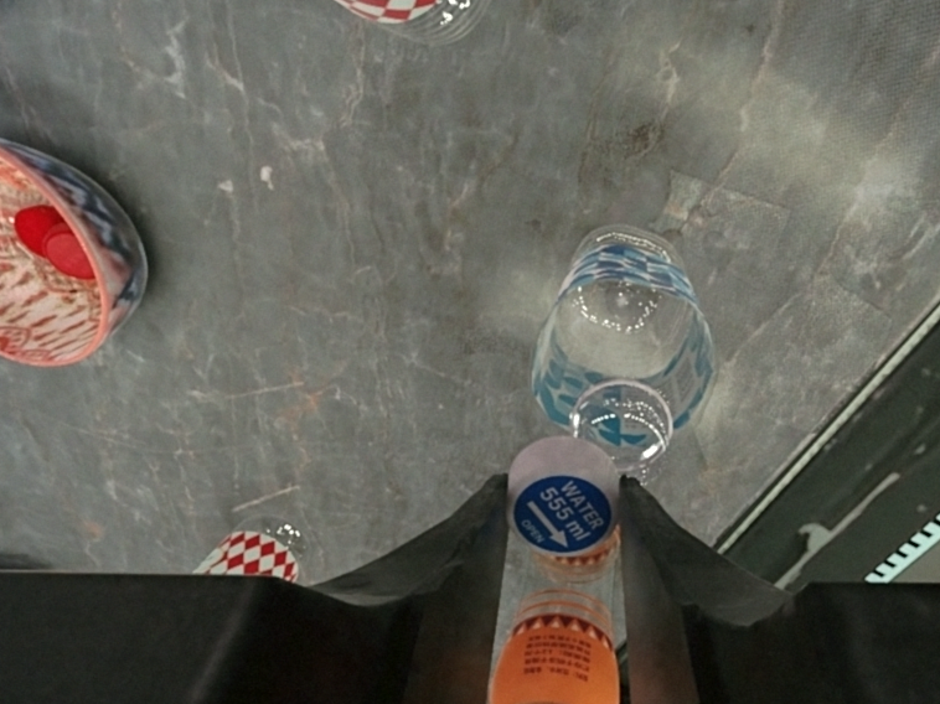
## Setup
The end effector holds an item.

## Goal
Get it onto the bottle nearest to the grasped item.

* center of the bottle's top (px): (620, 452)
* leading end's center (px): (563, 482)
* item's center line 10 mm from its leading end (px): (562, 504)
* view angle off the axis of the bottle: 31°
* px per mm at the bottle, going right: 3.7
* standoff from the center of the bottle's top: 2 mm
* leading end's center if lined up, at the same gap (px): (620, 457)
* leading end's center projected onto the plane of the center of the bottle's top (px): (564, 478)

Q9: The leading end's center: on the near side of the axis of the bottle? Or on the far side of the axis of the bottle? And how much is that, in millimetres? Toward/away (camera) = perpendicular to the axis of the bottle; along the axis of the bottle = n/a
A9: far side, 10 mm

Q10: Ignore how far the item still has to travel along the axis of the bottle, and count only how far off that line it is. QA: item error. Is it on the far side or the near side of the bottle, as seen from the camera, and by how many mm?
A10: Far side, 10 mm

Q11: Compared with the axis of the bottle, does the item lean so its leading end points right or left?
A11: left

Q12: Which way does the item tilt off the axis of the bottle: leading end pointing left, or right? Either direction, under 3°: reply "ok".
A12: left
